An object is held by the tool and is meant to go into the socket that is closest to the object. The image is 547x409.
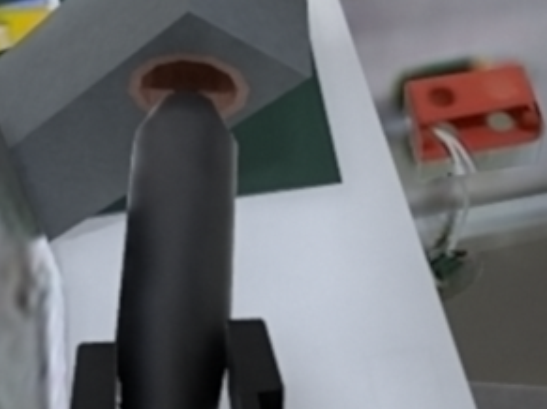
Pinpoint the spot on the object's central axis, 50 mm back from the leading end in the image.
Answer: (174,322)
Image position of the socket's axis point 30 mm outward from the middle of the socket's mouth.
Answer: (181,202)
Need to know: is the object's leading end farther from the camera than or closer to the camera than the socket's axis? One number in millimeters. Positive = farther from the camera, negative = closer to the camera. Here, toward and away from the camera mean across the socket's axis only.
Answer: -5.4
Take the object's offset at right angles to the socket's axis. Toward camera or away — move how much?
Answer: 5.4 mm away from the camera.
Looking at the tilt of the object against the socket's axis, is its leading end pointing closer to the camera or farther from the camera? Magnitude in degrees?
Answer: 0°
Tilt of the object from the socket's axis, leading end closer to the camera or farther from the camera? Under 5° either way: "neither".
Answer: neither
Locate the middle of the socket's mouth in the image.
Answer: (188,90)
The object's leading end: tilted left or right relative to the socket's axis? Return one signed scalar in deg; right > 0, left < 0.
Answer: 0
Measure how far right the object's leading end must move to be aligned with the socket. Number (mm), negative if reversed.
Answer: 0.0
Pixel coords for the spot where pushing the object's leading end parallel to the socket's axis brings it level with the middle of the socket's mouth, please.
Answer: (189,77)
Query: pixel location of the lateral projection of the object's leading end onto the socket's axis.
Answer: (186,121)
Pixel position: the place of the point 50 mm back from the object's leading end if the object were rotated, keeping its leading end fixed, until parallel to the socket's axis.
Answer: (174,323)
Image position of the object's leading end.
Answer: (187,108)
